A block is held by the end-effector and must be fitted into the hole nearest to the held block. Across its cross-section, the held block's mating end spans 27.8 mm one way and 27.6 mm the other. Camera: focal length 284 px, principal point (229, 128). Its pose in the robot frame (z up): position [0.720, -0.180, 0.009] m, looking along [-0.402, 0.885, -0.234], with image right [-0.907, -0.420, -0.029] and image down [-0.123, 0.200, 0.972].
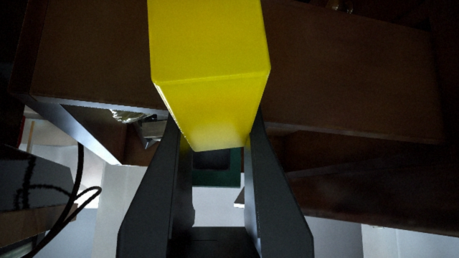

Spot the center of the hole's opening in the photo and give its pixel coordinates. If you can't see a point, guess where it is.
(211, 151)
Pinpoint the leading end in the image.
(216, 123)
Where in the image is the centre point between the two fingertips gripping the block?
(218, 74)
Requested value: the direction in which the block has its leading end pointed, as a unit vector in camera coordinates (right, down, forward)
[-0.02, 0.25, 0.97]
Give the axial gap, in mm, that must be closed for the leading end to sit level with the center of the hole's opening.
Unclear from nearly end-on: probably 72 to 96 mm. A side view would help.
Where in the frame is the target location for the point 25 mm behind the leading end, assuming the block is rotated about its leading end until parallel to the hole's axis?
(212, 108)
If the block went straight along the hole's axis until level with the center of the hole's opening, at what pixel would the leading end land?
(225, 150)
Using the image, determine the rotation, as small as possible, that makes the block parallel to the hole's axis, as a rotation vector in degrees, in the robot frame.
[-1, 0, 3]
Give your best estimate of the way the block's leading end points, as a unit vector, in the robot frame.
[-0.40, 0.91, 0.02]
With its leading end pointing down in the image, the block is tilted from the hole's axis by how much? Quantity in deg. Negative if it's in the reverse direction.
+1
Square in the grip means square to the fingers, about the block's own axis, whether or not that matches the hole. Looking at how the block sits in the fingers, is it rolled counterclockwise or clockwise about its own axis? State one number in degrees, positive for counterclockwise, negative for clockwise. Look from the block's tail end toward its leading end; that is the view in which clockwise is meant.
+7
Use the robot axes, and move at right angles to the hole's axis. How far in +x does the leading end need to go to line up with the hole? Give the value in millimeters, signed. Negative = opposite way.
+10.5
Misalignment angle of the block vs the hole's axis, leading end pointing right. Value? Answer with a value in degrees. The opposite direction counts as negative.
-3
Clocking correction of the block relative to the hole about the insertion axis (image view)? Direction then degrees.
CW 8 deg
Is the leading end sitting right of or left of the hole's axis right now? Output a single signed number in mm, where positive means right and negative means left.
+11.8
